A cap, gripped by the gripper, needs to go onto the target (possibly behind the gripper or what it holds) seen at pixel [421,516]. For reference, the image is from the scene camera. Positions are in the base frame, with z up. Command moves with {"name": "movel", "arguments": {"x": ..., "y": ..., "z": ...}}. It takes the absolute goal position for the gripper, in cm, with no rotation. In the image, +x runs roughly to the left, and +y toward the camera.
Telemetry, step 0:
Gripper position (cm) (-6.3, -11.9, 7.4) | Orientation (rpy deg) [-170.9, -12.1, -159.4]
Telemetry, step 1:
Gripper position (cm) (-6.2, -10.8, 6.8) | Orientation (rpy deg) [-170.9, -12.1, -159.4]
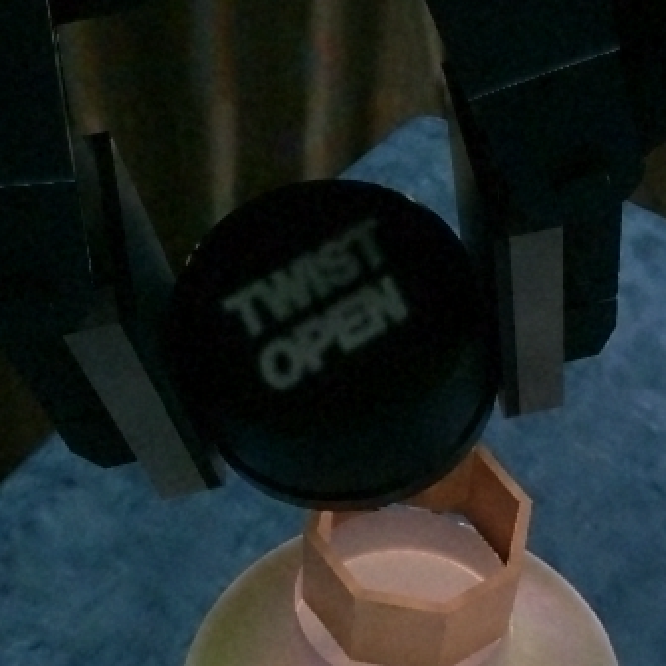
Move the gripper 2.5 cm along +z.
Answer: {"name": "movel", "arguments": {"x": -6.2, "y": -10.8, "z": 9.3}}

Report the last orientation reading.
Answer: [-170.9, -12.1, -159.4]

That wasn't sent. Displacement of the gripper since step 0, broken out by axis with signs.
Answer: (0.1, 1.1, -0.6)

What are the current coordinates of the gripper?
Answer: (-6.2, -10.8, 6.8)
